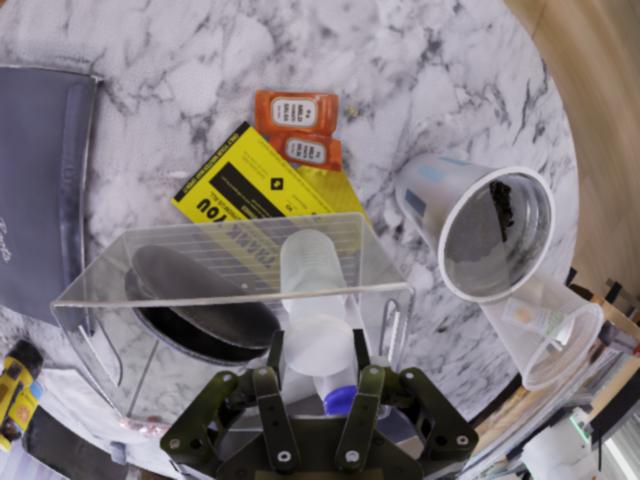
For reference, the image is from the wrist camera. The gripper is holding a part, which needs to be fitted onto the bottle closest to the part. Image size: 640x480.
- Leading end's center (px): (318,341)
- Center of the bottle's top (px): (317,316)
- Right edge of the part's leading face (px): (354,337)
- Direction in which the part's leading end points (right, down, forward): [-0.02, -0.42, 0.91]
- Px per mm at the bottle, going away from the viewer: 1.1
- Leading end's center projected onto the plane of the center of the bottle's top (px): (314,317)
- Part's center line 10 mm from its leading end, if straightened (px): (320,352)
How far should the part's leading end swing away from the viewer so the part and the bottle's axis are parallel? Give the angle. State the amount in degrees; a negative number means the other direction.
-1
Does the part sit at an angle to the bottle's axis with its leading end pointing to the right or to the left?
Right
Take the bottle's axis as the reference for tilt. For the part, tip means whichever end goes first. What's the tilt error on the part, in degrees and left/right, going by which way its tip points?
5° right
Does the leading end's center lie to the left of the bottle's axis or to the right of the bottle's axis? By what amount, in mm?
Left, 1.9 mm
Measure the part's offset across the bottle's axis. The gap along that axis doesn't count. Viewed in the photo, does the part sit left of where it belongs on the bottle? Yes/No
Yes
